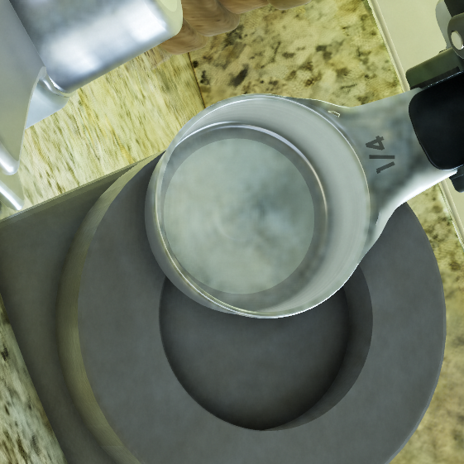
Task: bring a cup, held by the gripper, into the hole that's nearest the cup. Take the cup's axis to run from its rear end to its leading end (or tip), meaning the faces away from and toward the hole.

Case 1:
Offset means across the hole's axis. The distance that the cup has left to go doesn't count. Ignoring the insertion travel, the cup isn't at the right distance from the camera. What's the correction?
Move it farther from the camera.

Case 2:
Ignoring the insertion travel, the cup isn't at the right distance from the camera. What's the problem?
It's too close to the camera.

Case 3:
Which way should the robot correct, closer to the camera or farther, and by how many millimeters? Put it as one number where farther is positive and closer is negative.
+3 mm

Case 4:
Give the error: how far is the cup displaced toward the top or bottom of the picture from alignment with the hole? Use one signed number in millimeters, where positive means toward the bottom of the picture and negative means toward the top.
-29 mm

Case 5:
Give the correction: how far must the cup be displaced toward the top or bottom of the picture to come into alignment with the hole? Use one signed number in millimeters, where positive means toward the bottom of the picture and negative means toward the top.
+29 mm

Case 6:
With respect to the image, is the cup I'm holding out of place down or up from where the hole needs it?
up

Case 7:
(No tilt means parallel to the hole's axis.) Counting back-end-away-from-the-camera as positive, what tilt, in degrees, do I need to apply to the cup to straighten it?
3 degrees

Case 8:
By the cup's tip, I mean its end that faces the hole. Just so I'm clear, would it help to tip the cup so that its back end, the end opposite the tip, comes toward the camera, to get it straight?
No
